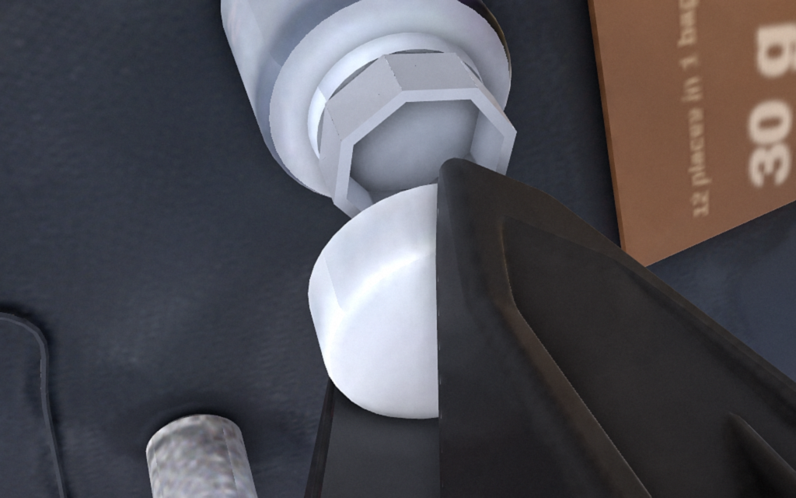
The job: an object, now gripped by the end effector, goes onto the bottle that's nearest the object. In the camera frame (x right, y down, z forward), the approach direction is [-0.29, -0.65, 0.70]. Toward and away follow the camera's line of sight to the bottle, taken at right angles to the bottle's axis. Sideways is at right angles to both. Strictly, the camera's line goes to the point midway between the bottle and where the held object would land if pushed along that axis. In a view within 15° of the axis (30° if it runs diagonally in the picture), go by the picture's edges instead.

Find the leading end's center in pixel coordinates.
(425, 268)
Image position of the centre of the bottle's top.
(425, 168)
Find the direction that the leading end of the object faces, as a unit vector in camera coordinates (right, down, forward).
[-0.25, -0.67, 0.70]
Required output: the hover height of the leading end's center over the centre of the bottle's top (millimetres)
7.7 mm
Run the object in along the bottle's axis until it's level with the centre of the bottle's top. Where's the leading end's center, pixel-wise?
(405, 224)
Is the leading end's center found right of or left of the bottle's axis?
Left
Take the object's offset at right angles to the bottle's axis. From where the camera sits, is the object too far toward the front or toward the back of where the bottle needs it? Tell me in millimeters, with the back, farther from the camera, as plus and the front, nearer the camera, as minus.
+6.6 mm
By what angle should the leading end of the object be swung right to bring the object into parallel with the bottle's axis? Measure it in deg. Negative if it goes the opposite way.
-2
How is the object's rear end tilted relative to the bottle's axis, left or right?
Left
